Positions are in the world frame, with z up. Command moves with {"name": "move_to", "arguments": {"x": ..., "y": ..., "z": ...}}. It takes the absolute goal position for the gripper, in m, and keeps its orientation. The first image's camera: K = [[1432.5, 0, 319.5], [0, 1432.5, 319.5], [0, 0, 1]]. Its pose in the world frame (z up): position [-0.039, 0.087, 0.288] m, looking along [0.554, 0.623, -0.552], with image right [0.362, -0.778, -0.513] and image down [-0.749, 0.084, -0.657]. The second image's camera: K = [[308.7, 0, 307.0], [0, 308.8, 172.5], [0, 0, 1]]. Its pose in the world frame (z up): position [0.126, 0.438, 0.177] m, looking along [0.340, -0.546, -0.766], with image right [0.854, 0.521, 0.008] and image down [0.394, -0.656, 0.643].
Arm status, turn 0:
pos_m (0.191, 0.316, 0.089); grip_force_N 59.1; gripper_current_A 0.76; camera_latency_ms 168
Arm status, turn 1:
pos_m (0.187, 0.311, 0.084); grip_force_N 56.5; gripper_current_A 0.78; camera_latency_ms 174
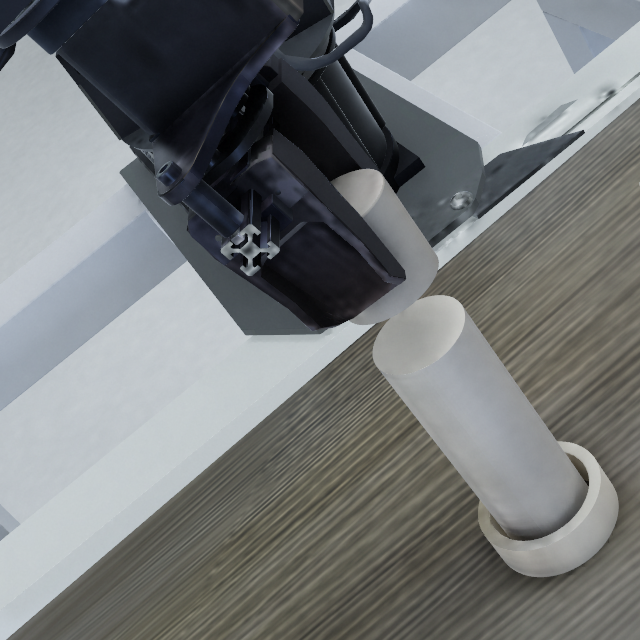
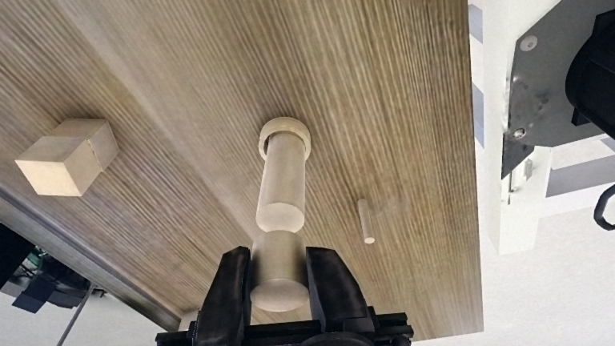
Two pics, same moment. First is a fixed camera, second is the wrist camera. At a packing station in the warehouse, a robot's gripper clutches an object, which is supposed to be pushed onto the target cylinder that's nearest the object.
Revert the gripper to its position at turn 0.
{"name": "move_to", "arguments": {"x": 0.191, "y": 0.316, "z": 0.089}}
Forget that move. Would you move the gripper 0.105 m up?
{"name": "move_to", "arguments": {"x": 0.187, "y": 0.311, "z": 0.189}}
